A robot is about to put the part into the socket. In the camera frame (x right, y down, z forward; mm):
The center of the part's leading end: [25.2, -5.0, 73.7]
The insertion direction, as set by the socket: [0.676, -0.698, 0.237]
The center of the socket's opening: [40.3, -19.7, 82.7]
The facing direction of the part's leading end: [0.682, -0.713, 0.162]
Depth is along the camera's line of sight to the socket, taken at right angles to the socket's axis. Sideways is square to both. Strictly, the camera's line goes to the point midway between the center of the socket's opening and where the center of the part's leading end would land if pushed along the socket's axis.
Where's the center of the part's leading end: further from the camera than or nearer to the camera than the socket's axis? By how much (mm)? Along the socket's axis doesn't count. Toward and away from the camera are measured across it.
nearer, 3.7 mm
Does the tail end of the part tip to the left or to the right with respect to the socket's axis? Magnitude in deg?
left, 1°
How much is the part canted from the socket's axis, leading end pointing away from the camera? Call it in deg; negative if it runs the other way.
-4
